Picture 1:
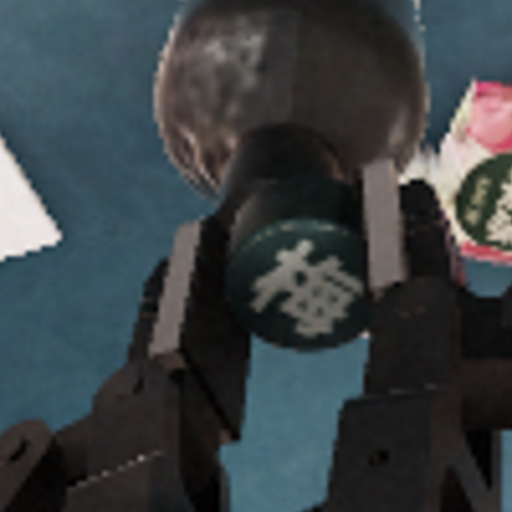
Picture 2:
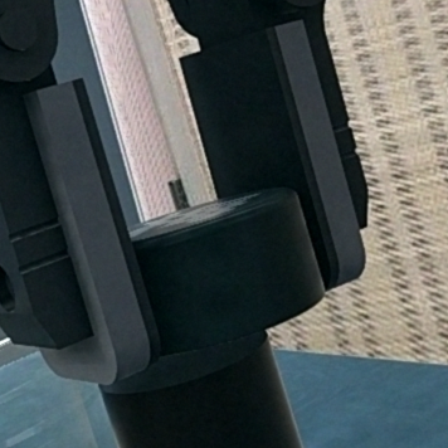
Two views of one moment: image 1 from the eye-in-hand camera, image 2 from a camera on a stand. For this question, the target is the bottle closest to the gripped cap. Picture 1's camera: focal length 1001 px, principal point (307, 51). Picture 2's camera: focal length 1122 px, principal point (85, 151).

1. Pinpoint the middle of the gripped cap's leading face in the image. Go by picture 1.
(308, 240)

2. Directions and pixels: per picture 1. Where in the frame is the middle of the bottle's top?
(276, 229)

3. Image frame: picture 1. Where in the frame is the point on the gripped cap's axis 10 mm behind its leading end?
(307, 273)

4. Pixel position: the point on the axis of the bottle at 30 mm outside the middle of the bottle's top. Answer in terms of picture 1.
(263, 338)

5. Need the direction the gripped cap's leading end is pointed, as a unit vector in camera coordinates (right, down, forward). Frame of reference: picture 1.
[0.02, -0.42, 0.91]

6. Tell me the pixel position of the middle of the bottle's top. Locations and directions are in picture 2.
(182, 358)

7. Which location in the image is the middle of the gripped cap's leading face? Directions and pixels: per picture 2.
(219, 321)

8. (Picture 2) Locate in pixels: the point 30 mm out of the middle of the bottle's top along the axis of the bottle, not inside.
(114, 148)

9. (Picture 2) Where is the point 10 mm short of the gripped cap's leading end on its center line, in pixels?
(198, 251)

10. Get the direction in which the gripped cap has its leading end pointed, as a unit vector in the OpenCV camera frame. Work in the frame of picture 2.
[0.29, 0.96, 0.01]

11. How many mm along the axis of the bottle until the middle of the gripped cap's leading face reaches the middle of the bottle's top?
3.1 mm

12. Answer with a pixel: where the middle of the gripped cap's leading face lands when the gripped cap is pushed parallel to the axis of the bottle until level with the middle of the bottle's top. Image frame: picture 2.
(225, 342)

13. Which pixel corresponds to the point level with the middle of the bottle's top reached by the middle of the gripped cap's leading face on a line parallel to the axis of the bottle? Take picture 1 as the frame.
(309, 230)

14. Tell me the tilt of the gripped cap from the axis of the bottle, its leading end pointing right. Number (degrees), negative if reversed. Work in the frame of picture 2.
-1

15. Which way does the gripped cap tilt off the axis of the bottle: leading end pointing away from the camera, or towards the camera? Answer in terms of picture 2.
Towards

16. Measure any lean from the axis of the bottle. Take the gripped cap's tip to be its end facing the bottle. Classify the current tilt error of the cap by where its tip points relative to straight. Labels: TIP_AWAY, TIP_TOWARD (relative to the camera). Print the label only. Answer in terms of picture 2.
TIP_TOWARD

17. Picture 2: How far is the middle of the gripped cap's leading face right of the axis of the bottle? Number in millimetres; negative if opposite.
+6.3

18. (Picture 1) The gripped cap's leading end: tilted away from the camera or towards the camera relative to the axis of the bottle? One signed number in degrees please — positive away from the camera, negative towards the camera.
+2
